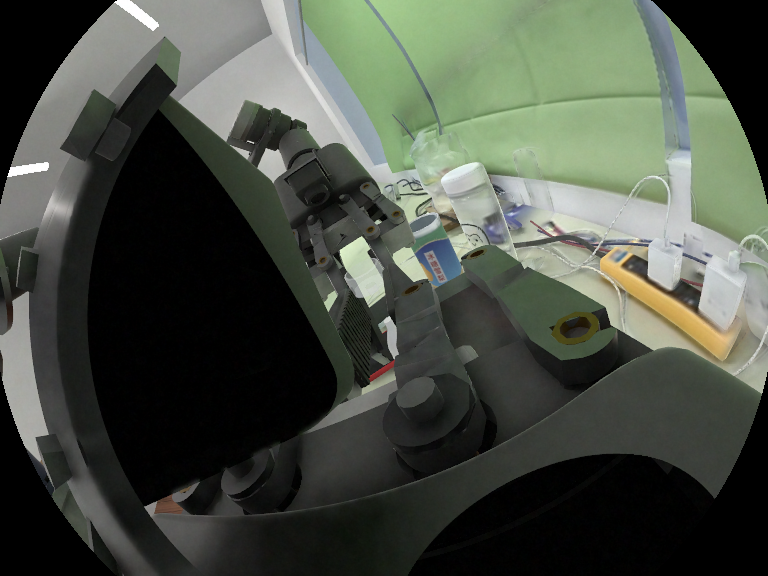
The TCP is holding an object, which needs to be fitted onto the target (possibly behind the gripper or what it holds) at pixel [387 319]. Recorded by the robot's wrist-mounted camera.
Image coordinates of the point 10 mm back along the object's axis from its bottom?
[366, 279]
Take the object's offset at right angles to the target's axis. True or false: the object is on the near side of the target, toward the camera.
False
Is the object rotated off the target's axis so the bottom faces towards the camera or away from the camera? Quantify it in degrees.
1° away
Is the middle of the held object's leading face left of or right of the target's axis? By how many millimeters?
3 mm right
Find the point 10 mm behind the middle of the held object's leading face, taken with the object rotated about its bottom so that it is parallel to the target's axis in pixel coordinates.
[365, 279]
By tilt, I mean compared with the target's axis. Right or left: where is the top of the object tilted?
right
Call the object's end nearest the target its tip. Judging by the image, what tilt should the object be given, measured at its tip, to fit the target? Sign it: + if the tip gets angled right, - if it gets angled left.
3°
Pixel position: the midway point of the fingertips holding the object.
[376, 295]
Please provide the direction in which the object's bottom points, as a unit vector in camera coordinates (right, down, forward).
[0.43, 0.78, 0.46]
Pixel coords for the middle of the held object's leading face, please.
[375, 294]
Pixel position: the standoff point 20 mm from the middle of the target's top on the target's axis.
[368, 291]
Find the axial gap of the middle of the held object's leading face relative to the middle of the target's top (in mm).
13
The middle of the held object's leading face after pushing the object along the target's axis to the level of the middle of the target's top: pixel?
[387, 312]
